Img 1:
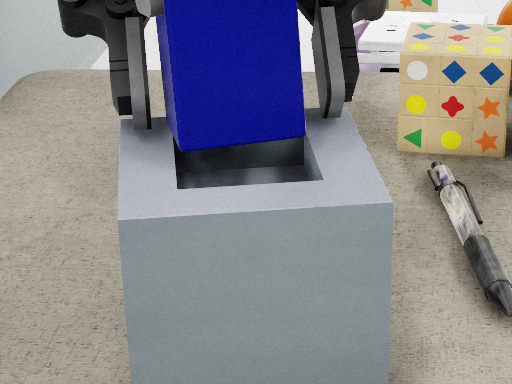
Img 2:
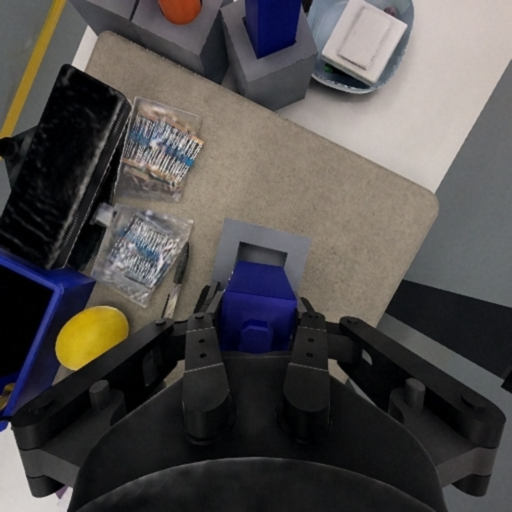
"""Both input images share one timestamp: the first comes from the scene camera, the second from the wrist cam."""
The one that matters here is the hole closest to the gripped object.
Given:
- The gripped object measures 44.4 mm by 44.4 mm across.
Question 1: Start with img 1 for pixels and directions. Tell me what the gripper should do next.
Swing the gripped object's tail end 3° to the right and 8° nearer to the camera, pivoting on its leading end. Roll it 5° clockwise, as seen from its tail end. Move the gripped object 3.3 mm to the right and 12.7 mm nearer to the camera. Then push it straight in.

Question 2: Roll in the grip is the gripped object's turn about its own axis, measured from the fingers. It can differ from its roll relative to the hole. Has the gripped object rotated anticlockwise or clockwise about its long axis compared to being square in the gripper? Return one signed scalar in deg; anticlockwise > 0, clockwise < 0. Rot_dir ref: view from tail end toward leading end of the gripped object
-9
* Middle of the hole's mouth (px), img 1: (244,156)
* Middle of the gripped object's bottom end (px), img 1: (234,130)
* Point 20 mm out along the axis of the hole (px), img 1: (242,103)
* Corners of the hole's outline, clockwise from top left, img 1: (172,135), (304,126), (324,180), (176,190)
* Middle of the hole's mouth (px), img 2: (257,270)
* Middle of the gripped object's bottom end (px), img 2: (257,284)
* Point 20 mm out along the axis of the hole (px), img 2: (257,274)
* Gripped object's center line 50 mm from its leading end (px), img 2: (256,308)
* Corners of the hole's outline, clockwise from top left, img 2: (239,240), (288,252), (276,300), (228,288)
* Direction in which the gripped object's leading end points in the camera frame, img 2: [0.02, -0.21, 0.98]
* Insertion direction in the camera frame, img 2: [0.02, -0.07, 1.00]
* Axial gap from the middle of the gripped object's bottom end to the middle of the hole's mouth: 5.1 mm
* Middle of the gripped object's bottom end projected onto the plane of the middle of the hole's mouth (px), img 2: (257,283)
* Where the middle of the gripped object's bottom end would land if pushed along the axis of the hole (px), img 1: (234,143)

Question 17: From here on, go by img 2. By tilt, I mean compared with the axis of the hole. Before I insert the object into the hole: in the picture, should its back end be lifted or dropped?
Lifted

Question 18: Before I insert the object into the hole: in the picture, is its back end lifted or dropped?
Dropped
